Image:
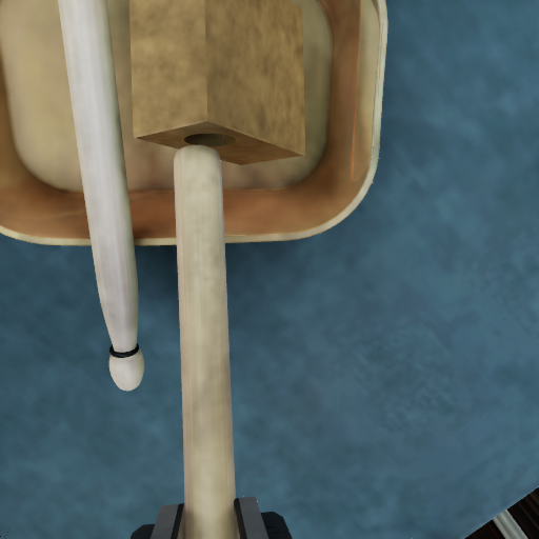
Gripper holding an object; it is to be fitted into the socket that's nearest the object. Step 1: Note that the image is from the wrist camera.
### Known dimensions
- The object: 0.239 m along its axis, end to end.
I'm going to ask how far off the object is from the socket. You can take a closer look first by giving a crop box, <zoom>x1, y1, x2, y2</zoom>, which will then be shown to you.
<zoom>90, 100, 330, 340</zoom>
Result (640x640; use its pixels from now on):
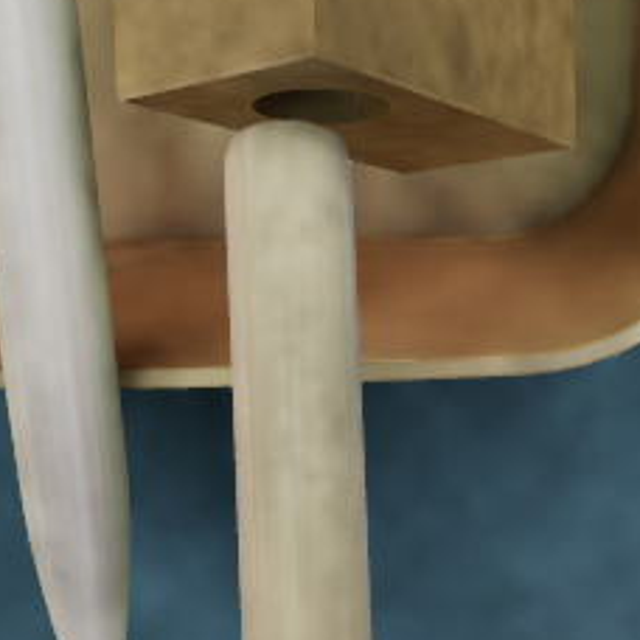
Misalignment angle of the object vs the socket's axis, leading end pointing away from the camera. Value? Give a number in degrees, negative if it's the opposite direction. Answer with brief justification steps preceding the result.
If it were straight, the object would be seen about 77° from end-on
It's seen about 66° from end-on
Its back end leans 77 - 66 = 11° toward the camera, so its leading end points away from the camera
Answer: +11
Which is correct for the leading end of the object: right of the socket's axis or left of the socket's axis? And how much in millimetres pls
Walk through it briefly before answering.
Leading end at [286, 134], socket at [322, 107]
Gap along the axis ≈ 3.4 mm
Pushed straight in, it lands at [285, 106]
Its miss has a component of 36.7 px left
Scale that way ≈ 8.09 px/mm
Offset = 36.7 / 8.09 = 4.5 mm
Answer: Left, 4.5 mm
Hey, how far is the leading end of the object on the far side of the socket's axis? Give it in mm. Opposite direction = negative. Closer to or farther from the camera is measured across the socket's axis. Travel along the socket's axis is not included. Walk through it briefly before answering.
Leading end at [286, 134], socket at [322, 107]
Gap along the axis ≈ 3.4 mm
Pushed straight in, it lands at [285, 106]
Its miss has a component of 0.7 px toward the camera
Scale that way ≈ 2.01 px/mm
Offset = 0.7 / 2.01 = 0.3 mm
Answer: -0.3
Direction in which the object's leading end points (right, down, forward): [-0.05, -0.99, 0.16]
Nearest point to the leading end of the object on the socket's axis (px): [323, 134]
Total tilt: 11°
